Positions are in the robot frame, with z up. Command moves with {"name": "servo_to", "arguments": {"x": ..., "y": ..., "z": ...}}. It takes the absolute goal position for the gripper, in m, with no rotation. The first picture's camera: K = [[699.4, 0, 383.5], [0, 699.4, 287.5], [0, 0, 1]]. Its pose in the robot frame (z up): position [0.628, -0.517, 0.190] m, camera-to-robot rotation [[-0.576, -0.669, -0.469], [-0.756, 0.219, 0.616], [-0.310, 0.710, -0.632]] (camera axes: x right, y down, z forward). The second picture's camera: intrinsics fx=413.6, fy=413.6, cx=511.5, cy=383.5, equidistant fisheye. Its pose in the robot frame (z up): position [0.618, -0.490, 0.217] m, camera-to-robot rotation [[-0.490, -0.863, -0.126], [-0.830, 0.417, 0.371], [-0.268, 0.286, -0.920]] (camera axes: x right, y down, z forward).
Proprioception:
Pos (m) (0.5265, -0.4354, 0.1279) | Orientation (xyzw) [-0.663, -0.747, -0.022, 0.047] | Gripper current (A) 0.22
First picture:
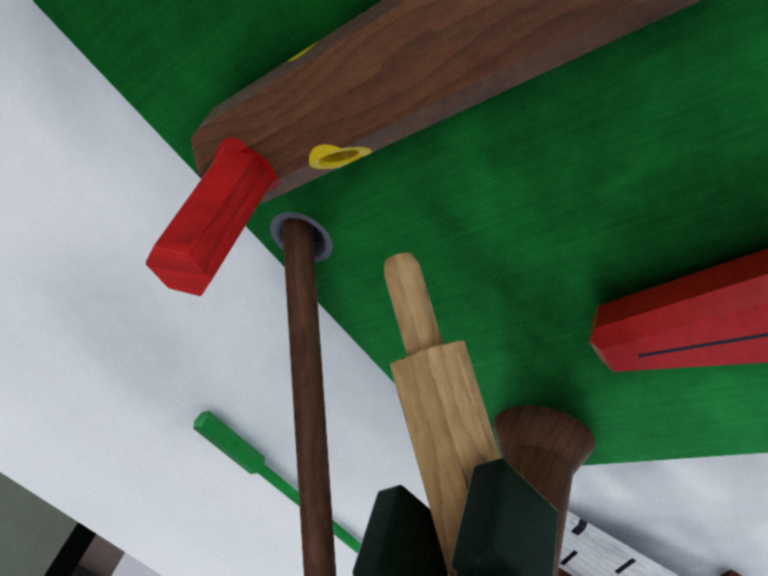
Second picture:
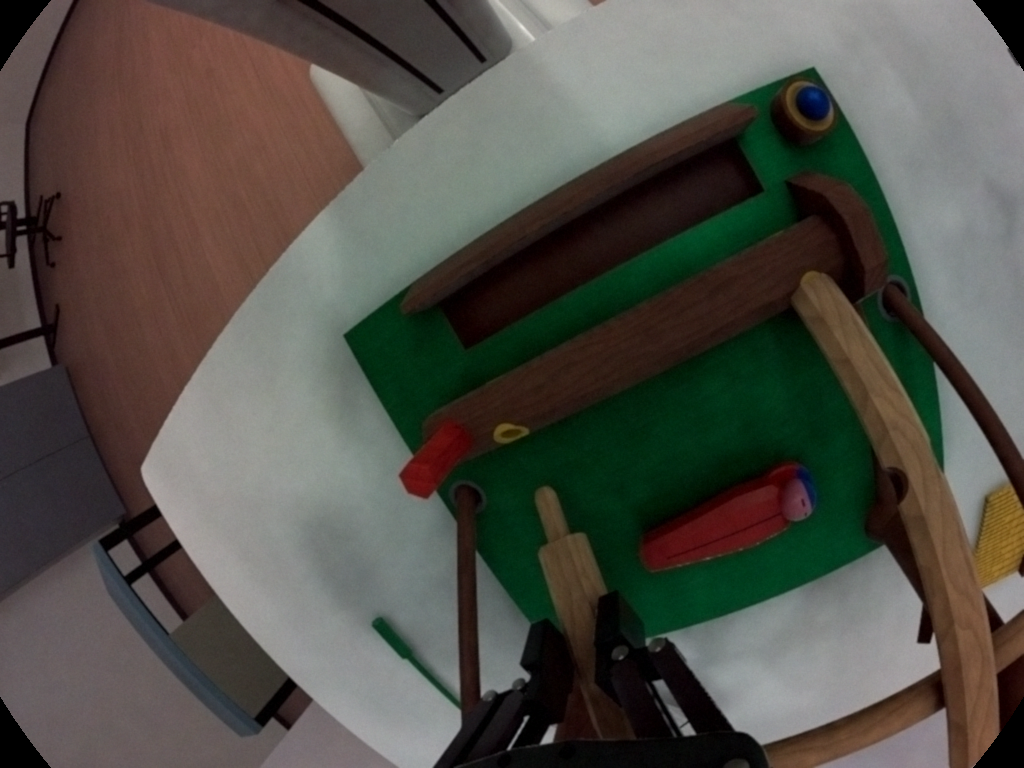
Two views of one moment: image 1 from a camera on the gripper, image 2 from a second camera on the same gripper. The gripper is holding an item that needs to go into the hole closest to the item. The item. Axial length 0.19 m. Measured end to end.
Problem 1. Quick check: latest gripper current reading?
0.22 A
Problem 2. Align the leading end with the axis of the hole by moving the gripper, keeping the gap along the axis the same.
{"name": "servo_to", "arguments": {"x": 0.5299, "y": -0.4296, "z": 0.1316}}
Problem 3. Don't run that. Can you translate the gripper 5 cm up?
{"name": "servo_to", "arguments": {"x": 0.5265, "y": -0.4354, "z": 0.1779}}
